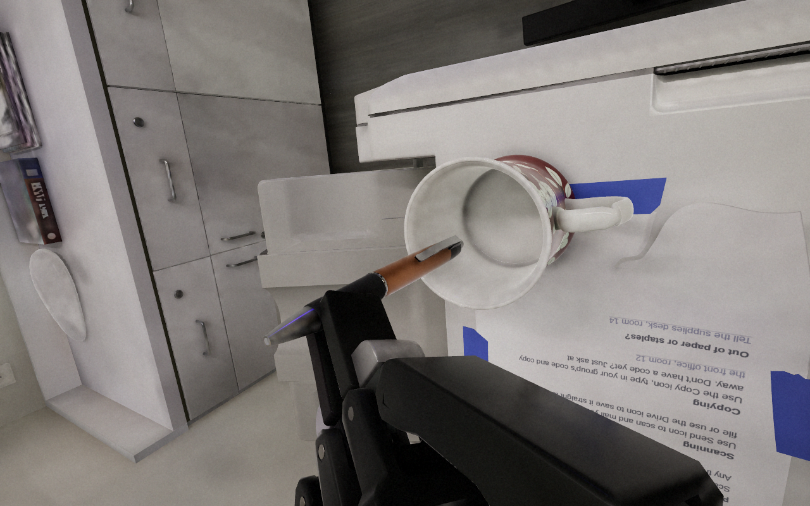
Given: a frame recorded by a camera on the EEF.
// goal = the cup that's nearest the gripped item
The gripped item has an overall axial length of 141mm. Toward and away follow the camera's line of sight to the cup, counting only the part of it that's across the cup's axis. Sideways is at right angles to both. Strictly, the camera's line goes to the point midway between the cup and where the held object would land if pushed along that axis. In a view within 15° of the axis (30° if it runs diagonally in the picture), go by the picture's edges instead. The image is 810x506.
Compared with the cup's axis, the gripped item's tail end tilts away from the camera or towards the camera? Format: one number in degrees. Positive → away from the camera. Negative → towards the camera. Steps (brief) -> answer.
If it were straight, the gripped item would be seen about 27° from end-on
It's seen about 27° from end-on
Its tail end leans 27 - 27 = 0°
So: 0

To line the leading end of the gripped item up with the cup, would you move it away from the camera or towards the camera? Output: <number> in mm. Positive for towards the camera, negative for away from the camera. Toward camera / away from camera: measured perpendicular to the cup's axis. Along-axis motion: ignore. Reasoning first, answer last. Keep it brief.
Leading end at (459, 243), cup at (470, 235)
Gap along the axis ≈ 7.5 mm
Pushed straight in, it lands at (464, 241)
Its miss has a component of 8.2 px away from the camera
Scale that way ≈ 1.52 px/mm
Offset = 8.2 / 1.52 = 5.4 mm
So: 5.4
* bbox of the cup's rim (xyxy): [408, 161, 545, 304]
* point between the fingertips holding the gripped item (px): (343, 311)
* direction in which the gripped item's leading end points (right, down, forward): [0.52, -0.23, 0.82]
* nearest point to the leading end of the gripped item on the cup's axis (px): (465, 237)
